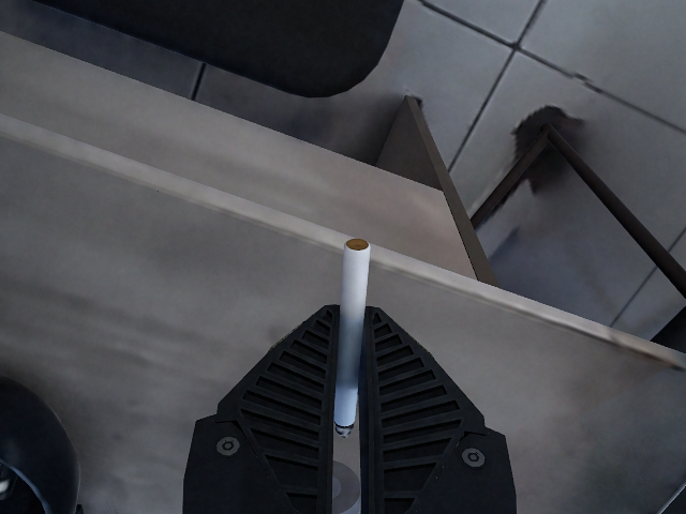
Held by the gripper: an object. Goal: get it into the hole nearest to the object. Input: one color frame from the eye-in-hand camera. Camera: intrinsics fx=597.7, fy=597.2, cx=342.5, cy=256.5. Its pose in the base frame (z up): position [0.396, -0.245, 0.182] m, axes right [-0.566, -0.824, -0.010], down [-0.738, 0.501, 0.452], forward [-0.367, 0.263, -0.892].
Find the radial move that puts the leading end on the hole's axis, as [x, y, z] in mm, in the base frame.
[2.5, 3.1, 0.1]

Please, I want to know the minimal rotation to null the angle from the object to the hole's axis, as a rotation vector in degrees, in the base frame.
[4, 5, -1]

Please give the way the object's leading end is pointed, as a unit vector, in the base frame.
[-0.79, 0.60, -0.11]

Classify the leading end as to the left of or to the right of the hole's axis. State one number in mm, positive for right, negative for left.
+4

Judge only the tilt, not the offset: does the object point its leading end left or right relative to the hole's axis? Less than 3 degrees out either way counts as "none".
none

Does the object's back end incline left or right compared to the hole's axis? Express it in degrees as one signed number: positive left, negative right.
+1

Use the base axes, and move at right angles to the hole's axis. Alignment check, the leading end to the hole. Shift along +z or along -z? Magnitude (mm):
0 mm

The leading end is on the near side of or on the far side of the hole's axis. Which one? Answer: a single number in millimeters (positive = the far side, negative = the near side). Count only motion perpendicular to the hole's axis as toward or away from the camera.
0

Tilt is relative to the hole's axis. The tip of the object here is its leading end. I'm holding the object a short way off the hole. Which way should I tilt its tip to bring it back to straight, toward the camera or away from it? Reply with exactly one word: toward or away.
toward

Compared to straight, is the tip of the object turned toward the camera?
No

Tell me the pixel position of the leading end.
(343, 433)

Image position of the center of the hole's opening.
(325, 486)

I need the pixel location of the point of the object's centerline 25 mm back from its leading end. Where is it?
(347, 375)

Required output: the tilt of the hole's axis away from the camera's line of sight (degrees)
42

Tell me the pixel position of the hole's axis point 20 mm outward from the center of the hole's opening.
(329, 440)

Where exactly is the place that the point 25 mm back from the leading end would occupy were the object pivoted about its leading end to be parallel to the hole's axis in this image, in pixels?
(349, 369)

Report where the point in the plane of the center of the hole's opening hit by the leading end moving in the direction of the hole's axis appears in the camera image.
(337, 486)
